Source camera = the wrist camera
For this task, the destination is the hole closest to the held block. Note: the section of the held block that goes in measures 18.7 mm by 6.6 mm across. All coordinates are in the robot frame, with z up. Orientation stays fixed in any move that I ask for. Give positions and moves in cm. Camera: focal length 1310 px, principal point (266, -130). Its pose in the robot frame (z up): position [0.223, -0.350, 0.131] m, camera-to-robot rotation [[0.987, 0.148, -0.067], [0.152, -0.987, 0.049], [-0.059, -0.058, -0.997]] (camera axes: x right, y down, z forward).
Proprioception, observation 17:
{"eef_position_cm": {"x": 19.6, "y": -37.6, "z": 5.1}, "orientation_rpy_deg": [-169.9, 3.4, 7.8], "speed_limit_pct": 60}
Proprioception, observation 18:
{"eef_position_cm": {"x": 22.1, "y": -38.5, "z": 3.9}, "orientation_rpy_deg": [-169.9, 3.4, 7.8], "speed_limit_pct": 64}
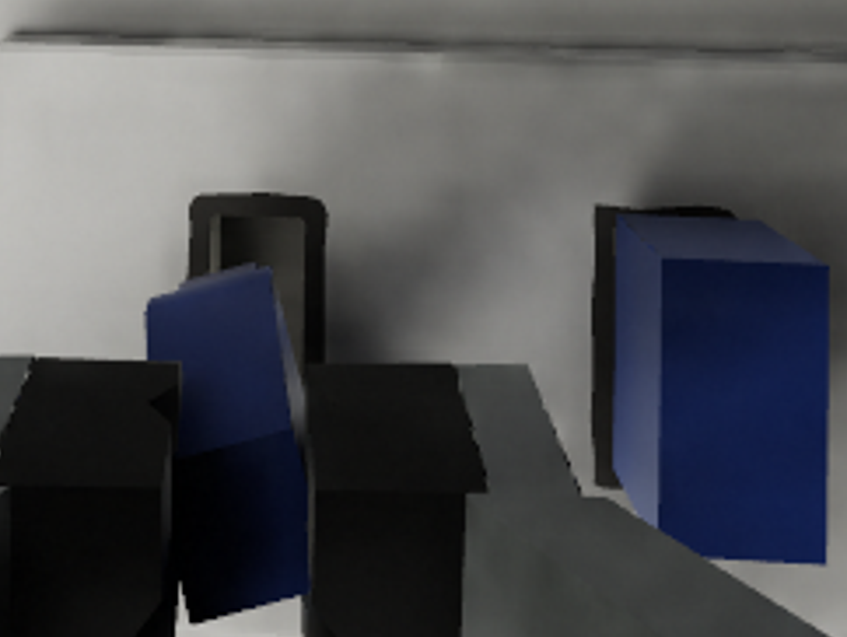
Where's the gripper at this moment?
{"x": 22.1, "y": -38.5, "z": 3.9}
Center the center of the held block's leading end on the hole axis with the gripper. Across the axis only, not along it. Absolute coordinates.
{"x": 22.1, "y": -38.3, "z": 3.9}
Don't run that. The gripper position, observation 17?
{"x": 19.6, "y": -37.6, "z": 5.1}
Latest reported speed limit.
64%
